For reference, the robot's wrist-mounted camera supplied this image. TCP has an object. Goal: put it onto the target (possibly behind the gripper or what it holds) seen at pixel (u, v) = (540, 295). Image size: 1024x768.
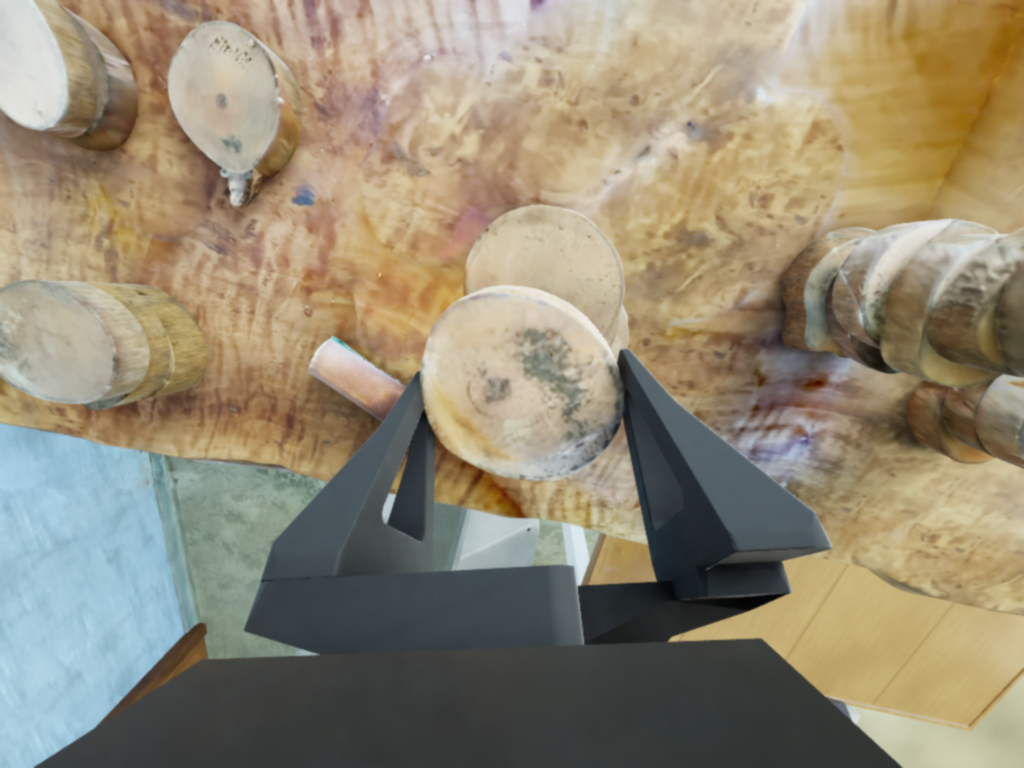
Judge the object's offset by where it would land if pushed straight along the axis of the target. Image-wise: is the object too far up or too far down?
Too far down
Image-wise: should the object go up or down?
Up
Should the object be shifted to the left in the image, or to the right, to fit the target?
It should be shifted to the right.
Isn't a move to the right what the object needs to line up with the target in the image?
Yes
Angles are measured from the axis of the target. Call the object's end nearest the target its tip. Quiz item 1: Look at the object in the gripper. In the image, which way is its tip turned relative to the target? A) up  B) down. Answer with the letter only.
A
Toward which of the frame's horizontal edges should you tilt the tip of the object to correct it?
Toward the bottom edge
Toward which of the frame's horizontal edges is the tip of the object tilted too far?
Toward the top edge
